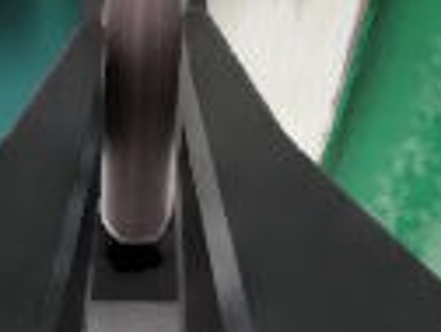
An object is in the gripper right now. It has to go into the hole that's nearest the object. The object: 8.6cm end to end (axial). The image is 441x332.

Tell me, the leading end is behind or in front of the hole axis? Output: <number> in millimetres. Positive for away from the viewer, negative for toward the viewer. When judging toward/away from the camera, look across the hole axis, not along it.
+0.5

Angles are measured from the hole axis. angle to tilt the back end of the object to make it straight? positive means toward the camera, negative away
+13°

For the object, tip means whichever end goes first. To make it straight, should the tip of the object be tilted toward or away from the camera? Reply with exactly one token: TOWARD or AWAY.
AWAY
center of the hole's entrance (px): [134, 240]
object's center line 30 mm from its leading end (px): [143, 69]
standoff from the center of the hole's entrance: 3.5 mm
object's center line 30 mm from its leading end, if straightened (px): [142, 108]
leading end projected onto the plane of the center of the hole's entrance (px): [134, 237]
